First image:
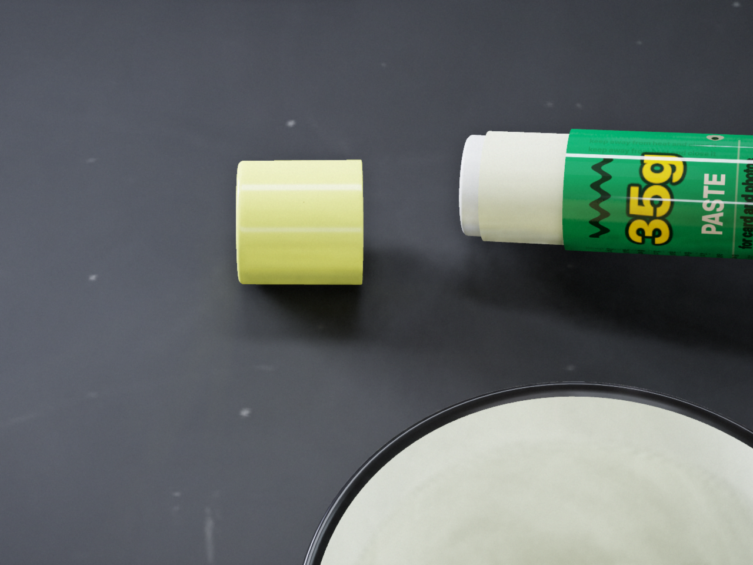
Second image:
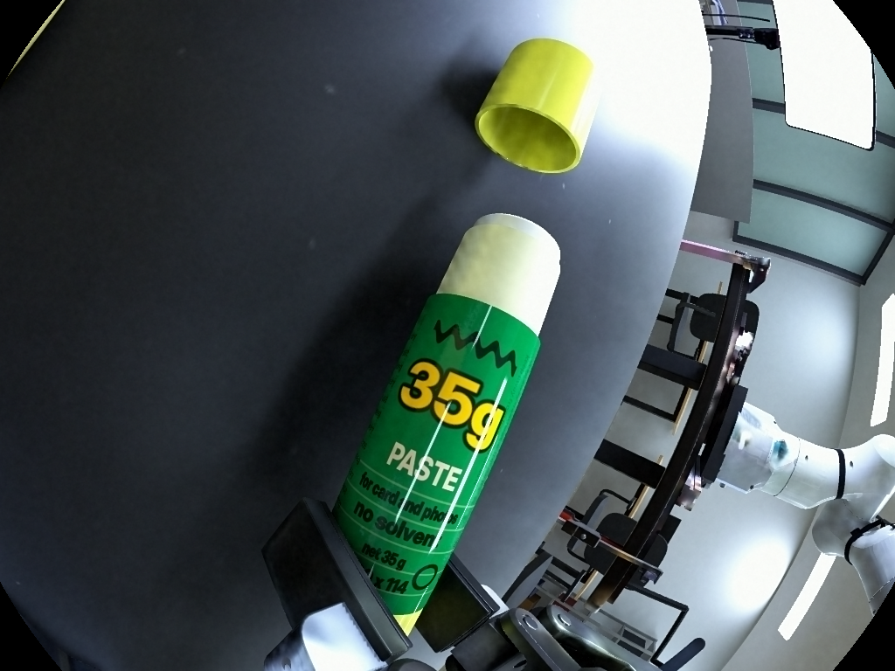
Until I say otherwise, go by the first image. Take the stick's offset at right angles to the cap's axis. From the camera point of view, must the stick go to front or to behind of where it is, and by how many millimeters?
To front, 6.7 mm
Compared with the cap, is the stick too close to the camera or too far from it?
Too far
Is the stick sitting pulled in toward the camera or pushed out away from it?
Pushed out away from the camera, 6.7 mm.
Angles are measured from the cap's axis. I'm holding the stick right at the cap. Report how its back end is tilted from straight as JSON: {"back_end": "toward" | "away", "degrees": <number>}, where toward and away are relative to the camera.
{"back_end": "toward", "degrees": 14}
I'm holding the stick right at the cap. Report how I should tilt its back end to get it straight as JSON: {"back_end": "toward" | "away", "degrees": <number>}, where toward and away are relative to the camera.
{"back_end": "away", "degrees": 14}
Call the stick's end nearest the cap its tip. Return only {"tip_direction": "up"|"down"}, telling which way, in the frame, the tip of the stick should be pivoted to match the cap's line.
{"tip_direction": "down"}
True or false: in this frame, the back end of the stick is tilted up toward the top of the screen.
False
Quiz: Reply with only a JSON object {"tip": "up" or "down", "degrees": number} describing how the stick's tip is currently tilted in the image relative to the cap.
{"tip": "up", "degrees": 3}
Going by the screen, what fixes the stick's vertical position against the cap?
Bring it lower
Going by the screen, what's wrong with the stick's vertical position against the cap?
It's high
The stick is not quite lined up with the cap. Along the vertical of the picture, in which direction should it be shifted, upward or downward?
Downward
